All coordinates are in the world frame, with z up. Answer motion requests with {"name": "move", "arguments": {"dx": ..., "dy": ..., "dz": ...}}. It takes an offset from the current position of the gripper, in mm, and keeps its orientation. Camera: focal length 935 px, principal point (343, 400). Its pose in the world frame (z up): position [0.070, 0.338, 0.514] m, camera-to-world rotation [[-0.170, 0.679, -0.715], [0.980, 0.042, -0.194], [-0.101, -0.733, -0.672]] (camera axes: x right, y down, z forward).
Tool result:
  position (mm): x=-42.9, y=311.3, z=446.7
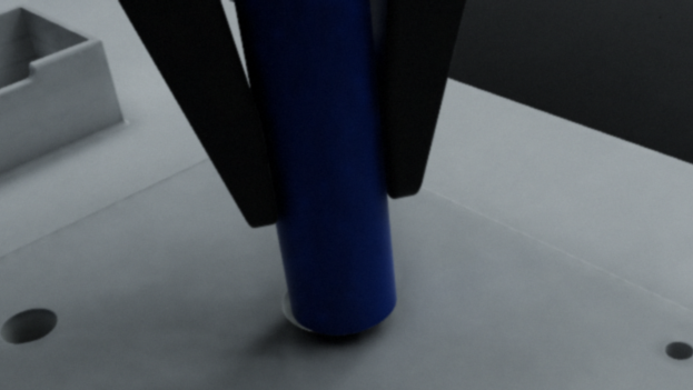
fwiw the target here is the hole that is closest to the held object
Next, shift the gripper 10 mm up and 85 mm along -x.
{"name": "move", "arguments": {"dx": -85.0, "dy": 0.0, "dz": 10.0}}
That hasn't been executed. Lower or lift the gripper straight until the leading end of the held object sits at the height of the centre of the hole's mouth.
{"name": "move", "arguments": {"dx": 0.0, "dy": 0.0, "dz": -1.8}}
